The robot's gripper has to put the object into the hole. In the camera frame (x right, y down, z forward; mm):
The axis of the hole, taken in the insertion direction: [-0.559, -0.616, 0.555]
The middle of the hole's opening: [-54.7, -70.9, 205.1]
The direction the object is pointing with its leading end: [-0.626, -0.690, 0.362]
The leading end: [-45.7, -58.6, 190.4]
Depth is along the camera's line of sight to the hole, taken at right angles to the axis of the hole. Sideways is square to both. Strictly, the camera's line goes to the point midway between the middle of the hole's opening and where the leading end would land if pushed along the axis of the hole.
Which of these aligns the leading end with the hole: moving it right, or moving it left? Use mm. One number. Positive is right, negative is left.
1.4
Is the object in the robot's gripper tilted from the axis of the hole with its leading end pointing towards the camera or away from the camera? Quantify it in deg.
12.4° towards
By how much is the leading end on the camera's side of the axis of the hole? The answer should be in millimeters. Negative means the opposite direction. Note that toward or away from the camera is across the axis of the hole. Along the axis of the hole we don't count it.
3.9
